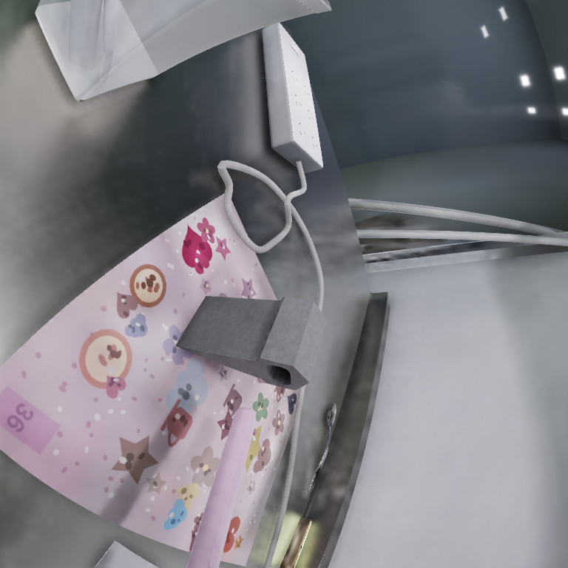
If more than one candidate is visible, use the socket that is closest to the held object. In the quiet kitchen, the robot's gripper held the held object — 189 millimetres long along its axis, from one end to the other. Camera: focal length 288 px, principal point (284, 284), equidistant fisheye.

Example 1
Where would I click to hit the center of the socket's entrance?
(278, 375)

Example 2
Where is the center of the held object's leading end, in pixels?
(246, 414)

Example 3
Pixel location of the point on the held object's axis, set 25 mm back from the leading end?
(232, 462)

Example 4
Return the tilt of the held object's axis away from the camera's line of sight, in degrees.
56°

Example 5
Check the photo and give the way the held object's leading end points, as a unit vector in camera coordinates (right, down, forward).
[0.14, -0.46, 0.88]

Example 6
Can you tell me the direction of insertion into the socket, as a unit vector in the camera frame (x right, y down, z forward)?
[0.29, -0.69, 0.67]

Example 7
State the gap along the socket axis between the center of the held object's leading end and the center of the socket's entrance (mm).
23.7 mm

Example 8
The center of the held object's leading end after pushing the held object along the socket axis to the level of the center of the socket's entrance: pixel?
(263, 370)

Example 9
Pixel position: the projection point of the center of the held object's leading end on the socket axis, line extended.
(262, 420)

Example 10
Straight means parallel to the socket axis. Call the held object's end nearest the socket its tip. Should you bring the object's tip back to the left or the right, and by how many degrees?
The right, 4°

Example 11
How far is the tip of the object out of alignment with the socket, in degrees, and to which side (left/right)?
4 degrees, left

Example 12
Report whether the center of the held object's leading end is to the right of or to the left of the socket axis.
Left

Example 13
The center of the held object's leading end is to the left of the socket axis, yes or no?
Yes

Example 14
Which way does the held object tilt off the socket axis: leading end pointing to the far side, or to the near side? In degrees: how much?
Far side, 19°

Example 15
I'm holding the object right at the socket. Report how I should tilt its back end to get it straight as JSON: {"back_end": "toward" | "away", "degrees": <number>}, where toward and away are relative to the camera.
{"back_end": "away", "degrees": 19}

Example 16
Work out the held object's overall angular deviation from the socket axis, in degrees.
20°
